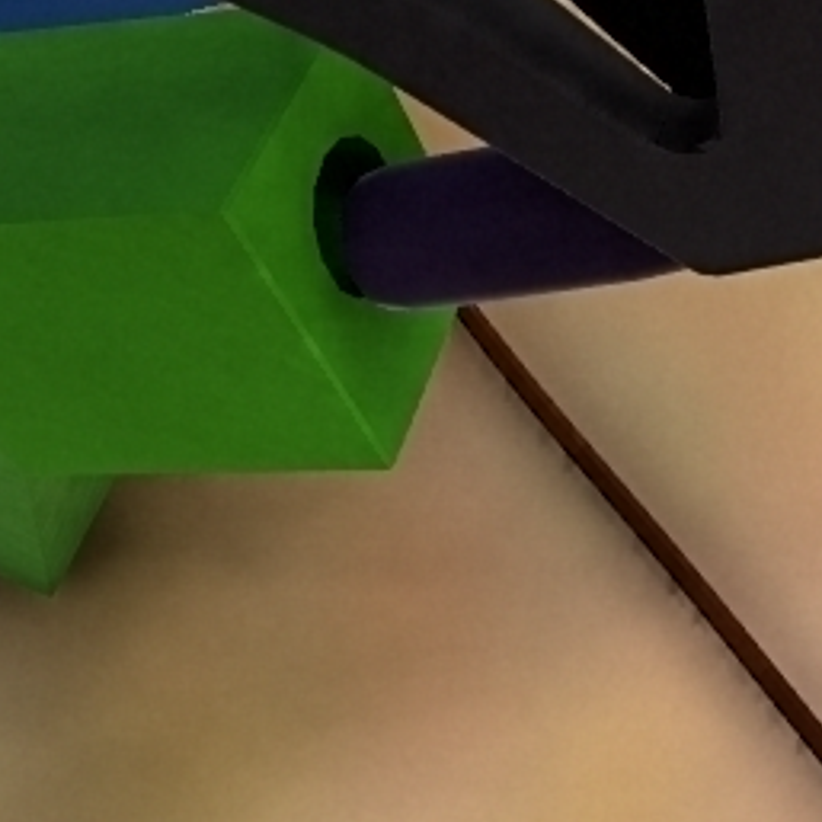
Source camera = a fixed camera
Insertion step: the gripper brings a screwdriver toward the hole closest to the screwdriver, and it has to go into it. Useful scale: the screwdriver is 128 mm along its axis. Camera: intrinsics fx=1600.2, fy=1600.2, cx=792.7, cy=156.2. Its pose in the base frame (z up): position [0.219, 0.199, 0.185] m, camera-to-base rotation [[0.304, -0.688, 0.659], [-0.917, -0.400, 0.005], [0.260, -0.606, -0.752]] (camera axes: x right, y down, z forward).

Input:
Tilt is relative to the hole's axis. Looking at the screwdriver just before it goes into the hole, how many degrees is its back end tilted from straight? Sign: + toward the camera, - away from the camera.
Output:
+3°
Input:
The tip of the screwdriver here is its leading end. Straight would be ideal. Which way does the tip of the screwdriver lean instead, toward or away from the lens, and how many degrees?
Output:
Away from the lens, 3°
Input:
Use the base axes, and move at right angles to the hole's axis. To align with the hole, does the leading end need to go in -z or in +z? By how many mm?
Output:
-z, 0.1 mm
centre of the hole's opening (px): (358, 216)
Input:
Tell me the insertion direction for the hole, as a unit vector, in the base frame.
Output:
[-0.16, 0.86, -0.49]
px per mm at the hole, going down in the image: 11.3
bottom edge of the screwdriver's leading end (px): (377, 310)
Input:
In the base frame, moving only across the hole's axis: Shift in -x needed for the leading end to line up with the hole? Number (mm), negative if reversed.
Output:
-3.0
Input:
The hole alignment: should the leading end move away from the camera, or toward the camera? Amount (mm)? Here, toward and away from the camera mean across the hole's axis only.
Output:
away, 2.1 mm
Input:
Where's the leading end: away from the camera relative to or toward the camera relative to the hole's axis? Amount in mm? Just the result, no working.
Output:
toward, 2.1 mm
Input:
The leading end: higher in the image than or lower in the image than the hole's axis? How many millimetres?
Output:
lower, 2.2 mm
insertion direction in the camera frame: [-0.96, 0.07, 0.27]
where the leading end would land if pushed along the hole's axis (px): (347, 243)
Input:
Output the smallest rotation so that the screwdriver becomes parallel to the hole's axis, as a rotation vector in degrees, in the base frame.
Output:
[5, 0, -1]
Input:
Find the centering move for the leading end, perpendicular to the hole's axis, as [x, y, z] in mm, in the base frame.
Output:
[3.0, 0.5, -0.1]
